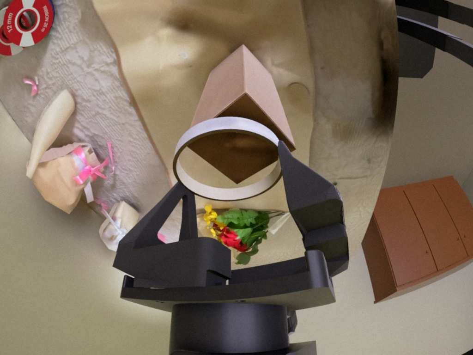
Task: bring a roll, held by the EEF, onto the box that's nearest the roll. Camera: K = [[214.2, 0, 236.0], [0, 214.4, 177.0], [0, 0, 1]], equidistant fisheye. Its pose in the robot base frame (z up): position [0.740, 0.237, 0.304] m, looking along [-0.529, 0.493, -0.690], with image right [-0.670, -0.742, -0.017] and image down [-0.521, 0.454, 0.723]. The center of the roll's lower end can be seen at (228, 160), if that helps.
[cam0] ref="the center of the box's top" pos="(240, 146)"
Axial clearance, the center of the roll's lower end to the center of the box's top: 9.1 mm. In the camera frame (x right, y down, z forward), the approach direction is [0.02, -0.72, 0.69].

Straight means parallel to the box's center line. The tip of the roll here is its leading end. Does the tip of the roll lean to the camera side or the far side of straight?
It leans to the camera side, by 6.4°.
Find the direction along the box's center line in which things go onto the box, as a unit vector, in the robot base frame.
[0.00, 0.00, -1.00]
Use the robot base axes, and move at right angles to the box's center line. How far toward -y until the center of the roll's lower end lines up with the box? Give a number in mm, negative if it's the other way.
11
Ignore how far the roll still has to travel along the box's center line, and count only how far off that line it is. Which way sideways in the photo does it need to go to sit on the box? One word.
right
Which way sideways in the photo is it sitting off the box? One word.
left
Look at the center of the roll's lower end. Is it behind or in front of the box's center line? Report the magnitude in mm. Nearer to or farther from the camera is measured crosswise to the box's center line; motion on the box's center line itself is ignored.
7 mm behind
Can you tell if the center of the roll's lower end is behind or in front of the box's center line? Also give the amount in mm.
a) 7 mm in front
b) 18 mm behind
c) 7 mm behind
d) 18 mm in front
c
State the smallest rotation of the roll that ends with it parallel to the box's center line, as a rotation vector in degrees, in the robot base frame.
[2, 7, 0]
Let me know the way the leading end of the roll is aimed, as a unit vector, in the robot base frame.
[0.12, -0.03, -0.99]
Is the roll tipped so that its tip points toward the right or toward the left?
Its tip points toward the left.
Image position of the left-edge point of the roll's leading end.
(175, 161)
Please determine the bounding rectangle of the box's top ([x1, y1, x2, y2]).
[183, 92, 296, 184]
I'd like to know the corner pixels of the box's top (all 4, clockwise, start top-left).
(183, 144), (245, 92), (296, 149), (236, 184)
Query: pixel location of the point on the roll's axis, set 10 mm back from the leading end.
(228, 170)
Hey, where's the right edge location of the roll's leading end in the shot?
(281, 160)
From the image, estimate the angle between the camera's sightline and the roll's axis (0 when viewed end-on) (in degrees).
48.2
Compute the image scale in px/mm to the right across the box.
1.3
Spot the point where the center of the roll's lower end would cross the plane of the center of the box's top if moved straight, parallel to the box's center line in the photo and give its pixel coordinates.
(229, 152)
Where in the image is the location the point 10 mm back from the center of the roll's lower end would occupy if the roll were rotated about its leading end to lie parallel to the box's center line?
(228, 169)
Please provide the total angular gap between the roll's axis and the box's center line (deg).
7.3
